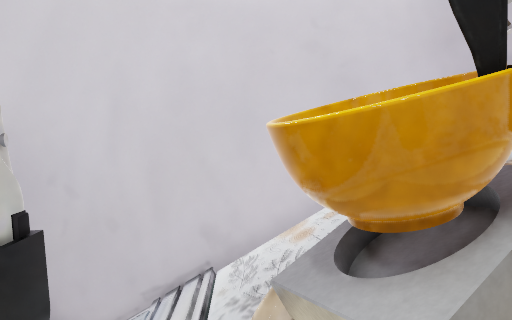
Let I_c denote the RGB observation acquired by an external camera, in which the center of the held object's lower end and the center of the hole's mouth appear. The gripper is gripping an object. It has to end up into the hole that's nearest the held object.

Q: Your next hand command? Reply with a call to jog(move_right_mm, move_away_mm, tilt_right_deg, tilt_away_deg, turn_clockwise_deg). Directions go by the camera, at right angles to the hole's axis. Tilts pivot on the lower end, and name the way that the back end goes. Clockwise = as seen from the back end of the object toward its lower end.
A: jog(-1.0, 5.0, -17, -1, 0)
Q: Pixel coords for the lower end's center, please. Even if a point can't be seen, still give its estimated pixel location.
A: (402, 211)
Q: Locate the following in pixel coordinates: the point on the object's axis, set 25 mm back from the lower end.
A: (392, 162)
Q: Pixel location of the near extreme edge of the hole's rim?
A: (429, 265)
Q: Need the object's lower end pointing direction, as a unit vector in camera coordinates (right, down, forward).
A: [0.24, 0.96, 0.14]
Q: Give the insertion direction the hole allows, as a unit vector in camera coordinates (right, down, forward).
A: [0.51, 0.86, 0.08]
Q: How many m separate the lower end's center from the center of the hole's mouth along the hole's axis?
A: 0.0100 m
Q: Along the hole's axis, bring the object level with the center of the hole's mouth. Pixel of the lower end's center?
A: (411, 228)
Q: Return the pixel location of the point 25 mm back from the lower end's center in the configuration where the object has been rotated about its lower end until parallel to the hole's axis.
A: (378, 168)
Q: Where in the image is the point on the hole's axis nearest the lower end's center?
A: (398, 208)
